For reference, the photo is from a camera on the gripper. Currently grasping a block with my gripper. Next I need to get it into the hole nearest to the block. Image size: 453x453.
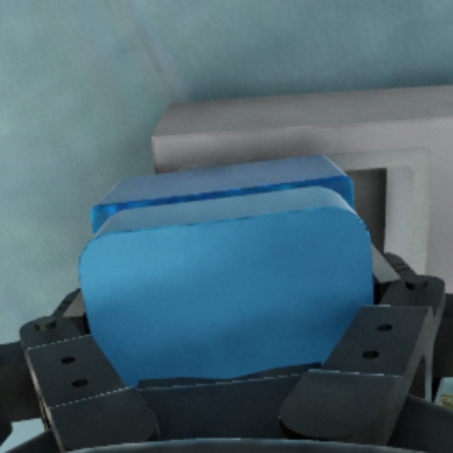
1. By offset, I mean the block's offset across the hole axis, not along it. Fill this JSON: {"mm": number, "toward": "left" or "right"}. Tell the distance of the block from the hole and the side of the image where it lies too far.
{"mm": 24, "toward": "left"}
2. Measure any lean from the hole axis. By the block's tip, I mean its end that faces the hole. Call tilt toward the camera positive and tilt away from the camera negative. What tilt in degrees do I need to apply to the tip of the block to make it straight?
+8°
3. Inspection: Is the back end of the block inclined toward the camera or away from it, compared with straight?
The back end is inclined 8° toward the camera.
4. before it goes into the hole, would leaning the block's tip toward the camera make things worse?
no
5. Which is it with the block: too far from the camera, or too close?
Too close to the camera, 9 mm.
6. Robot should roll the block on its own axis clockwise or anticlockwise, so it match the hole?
clockwise
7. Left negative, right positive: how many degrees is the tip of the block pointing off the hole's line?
-2°
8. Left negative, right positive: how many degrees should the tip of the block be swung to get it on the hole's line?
2°
